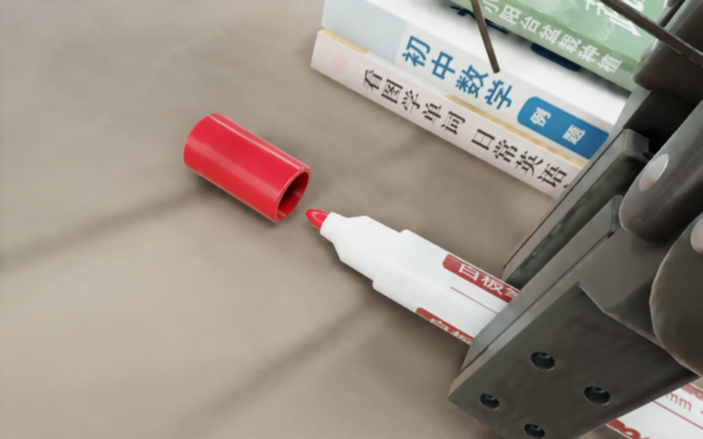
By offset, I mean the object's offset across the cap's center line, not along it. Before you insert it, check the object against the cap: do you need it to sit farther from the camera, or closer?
Closer

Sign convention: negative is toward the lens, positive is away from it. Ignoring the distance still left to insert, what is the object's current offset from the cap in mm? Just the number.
1.3

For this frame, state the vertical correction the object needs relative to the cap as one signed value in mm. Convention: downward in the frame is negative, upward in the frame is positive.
+1.7 mm

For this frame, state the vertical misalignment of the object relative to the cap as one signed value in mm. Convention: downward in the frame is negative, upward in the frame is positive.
-1.7 mm

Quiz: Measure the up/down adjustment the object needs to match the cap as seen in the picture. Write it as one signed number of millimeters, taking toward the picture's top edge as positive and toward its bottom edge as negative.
+1.7 mm

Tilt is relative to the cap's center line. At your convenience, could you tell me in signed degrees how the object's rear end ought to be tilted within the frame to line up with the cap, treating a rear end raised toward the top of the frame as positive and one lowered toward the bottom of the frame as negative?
-2.3°

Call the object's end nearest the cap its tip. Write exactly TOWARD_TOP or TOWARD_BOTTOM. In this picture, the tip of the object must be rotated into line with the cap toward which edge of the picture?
TOWARD_TOP

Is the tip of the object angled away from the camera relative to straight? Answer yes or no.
yes

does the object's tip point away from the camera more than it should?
yes
